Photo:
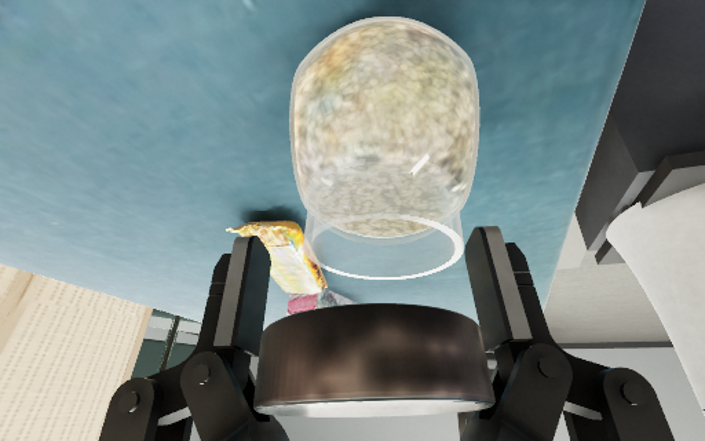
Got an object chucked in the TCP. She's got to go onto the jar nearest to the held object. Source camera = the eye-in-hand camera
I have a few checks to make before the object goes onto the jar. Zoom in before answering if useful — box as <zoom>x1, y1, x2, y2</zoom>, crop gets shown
<zoom>180, 31, 590, 441</zoom>
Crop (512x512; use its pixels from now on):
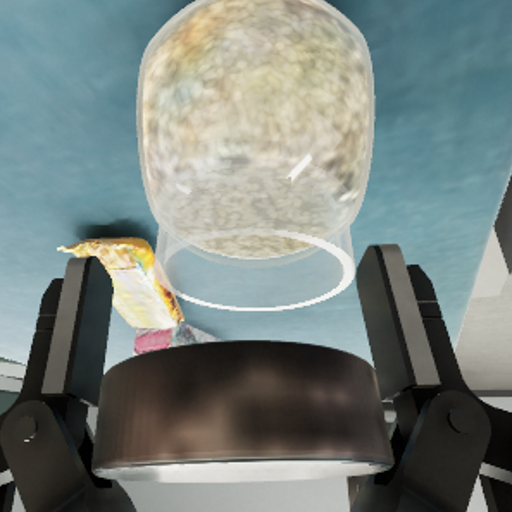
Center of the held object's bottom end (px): (237, 383)
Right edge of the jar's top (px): (353, 279)
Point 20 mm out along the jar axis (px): (252, 342)
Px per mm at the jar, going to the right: 3.3
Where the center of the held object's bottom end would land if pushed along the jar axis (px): (239, 265)
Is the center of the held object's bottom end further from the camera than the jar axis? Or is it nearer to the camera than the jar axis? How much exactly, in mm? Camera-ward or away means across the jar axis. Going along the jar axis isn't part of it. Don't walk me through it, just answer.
Nearer, 9.3 mm
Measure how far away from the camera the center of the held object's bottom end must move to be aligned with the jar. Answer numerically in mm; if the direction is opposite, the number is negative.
9.3
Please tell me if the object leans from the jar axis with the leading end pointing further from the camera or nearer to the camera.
Further
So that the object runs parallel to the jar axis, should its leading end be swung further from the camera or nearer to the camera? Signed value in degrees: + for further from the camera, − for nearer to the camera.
-4.0
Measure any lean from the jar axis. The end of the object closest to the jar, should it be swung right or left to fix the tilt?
It should be swung right.
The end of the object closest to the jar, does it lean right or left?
It leans left.
